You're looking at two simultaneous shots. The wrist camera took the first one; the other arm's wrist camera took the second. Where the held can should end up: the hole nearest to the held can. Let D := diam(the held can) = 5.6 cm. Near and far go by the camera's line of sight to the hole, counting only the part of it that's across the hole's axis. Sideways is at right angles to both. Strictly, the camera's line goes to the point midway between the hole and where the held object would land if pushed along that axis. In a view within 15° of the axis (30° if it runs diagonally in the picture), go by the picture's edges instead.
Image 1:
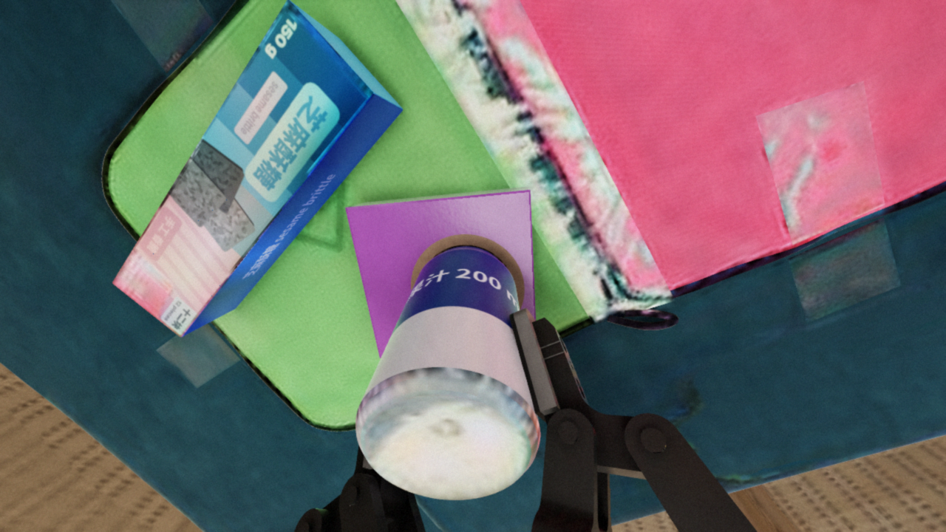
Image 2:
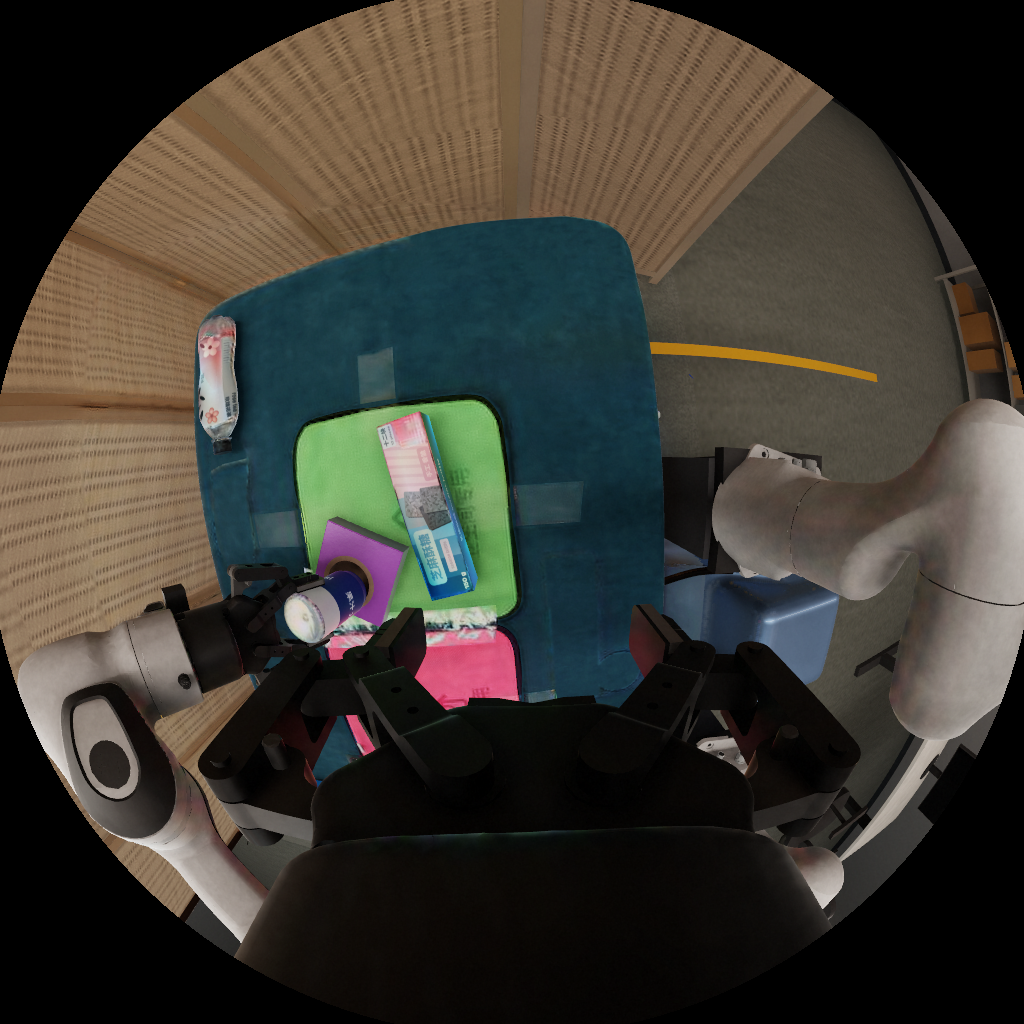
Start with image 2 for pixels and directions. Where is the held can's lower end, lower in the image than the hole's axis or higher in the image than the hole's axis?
Lower
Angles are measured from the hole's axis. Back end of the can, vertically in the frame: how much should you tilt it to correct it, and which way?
5°, down
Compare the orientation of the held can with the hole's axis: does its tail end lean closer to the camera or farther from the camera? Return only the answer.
Farther
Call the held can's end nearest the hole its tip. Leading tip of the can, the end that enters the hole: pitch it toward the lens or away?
Away
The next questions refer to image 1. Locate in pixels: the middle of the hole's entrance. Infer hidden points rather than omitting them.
(466, 290)
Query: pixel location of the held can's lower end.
(467, 284)
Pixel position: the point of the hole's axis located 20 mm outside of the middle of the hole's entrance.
(462, 304)
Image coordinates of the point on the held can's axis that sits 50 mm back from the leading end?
(459, 340)
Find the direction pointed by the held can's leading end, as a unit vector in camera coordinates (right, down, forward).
[0.05, -0.43, 0.90]
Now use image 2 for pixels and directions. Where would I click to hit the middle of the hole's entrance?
(348, 582)
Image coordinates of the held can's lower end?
(349, 589)
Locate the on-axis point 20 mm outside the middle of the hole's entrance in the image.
(341, 588)
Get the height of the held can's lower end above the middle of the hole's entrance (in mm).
10.0 mm
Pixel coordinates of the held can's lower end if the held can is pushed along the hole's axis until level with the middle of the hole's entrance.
(352, 586)
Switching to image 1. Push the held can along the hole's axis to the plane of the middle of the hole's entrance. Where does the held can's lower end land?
(468, 278)
